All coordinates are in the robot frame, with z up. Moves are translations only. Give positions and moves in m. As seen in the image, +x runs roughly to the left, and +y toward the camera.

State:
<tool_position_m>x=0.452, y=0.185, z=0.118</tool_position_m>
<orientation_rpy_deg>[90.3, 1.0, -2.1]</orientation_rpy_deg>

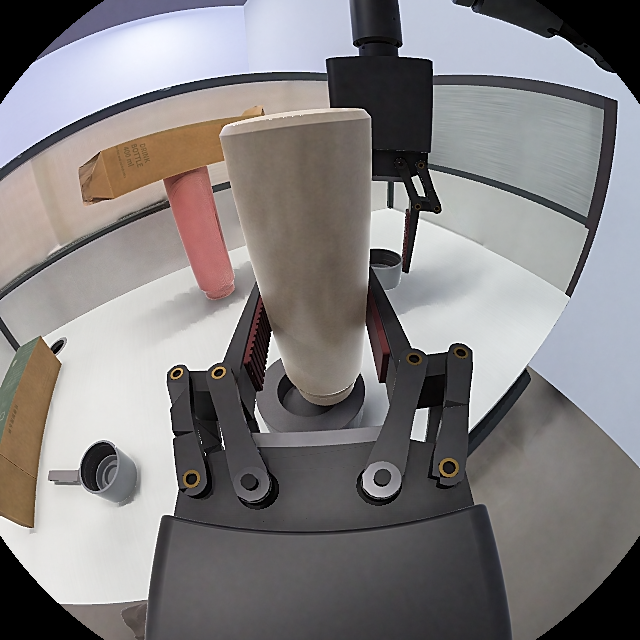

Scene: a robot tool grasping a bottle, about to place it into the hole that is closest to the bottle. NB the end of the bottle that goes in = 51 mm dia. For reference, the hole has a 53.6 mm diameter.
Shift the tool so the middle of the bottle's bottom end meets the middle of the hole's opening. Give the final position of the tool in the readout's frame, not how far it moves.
x=0.466, y=0.189, z=0.114
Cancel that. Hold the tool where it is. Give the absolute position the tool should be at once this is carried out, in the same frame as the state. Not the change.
x=0.452, y=0.185, z=0.118
